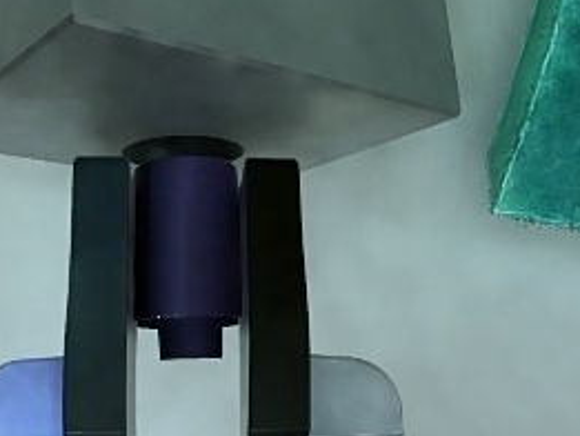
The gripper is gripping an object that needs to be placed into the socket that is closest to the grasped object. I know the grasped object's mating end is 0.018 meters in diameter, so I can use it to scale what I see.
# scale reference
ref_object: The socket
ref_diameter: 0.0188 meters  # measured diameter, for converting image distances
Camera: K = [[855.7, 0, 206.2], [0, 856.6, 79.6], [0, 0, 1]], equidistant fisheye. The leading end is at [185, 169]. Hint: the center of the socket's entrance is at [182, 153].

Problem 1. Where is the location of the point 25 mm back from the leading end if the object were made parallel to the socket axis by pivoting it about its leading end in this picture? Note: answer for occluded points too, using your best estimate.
[189, 338]

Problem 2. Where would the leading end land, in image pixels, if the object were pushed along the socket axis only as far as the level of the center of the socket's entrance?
[184, 149]

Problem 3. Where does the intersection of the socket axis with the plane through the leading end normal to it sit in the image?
[183, 173]

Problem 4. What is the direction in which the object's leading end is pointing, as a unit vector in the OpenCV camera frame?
[-0.04, -0.93, 0.37]

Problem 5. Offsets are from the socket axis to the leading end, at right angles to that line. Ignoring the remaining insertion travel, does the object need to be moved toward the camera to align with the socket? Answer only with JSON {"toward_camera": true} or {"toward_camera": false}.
{"toward_camera": false}

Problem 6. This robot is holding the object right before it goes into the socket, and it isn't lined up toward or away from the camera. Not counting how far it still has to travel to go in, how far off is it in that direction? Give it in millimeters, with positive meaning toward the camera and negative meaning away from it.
+2 mm

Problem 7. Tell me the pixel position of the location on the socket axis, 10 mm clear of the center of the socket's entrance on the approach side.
[184, 217]

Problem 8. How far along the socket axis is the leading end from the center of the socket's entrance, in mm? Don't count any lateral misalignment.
3 mm

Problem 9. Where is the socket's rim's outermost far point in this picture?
[183, 169]

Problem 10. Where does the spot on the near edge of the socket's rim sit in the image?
[182, 135]

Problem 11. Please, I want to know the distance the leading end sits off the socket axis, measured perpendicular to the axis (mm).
2 mm
